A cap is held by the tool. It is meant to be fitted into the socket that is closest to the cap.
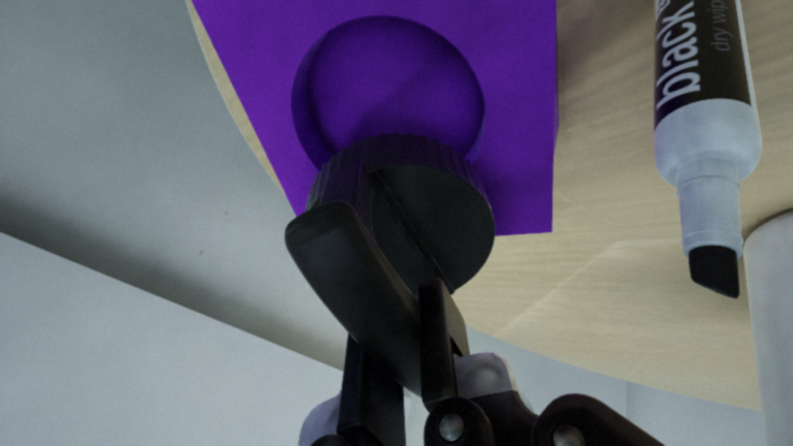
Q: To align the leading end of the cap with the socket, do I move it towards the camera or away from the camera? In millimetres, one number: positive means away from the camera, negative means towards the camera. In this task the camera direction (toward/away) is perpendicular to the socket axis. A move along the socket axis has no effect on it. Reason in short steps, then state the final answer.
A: Leading end at [396, 211], socket at [385, 125]
Gap along the axis ≈ 9.2 mm
Pushed straight in, it lands at [400, 198]
Its miss has a component of 62.9 px away from the camera
Scale that way ≈ 2.21 px/mm
Offset = 62.9 / 2.21 = 28.5 mm
So: -28.5
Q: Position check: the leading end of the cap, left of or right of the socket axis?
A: right
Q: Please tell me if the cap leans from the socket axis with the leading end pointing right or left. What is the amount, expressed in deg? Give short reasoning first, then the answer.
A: Leading end at [396, 211]
50 mm back along its center line: [405, 316]
If it were straight, that would be at [367, 311]
The difference has a component of 36.6 px right
At about 3.39 px/mm, that's 36.6 / 3.39 = 10.8 mm
Its rear end leans asin(10.8 / 50) = 12° that way, so its leading end points left
So: left, 12°
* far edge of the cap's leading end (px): [373, 269]
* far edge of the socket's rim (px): [361, 199]
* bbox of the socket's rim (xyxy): [291, 16, 485, 205]
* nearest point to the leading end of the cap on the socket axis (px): [380, 136]
